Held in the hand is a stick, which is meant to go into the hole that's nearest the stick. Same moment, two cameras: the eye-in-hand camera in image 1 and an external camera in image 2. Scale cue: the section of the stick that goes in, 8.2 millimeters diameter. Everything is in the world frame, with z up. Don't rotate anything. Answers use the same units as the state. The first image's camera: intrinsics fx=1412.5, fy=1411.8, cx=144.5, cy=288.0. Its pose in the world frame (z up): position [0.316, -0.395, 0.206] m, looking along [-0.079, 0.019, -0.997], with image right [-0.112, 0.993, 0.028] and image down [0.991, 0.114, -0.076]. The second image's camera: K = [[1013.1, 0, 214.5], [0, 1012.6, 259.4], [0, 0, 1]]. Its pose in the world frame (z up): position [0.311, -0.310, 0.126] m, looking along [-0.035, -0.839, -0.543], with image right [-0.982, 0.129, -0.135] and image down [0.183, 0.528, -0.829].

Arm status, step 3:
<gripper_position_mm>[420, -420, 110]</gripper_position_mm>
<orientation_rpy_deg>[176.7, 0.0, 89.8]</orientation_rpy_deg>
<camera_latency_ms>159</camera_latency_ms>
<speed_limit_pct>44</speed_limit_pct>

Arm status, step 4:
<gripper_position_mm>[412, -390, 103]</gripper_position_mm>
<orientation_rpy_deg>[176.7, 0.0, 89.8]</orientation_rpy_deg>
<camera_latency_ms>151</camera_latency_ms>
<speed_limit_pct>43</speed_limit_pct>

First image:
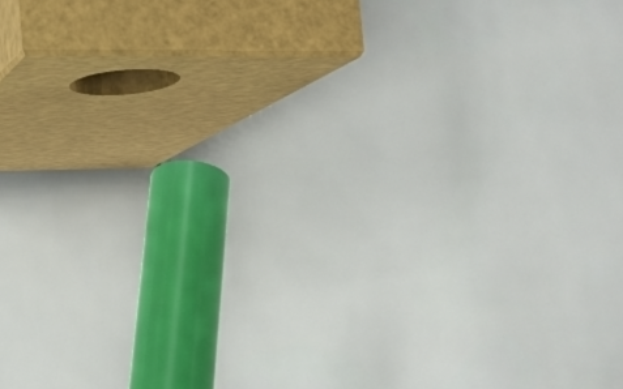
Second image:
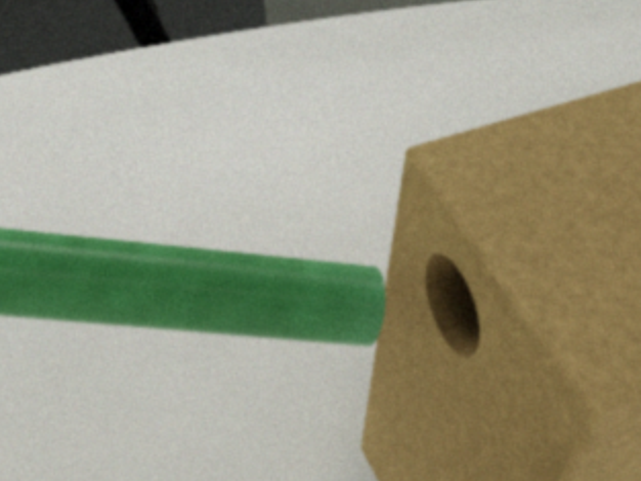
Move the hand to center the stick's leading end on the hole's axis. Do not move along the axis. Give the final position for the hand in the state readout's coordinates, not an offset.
[413, -395, 95]
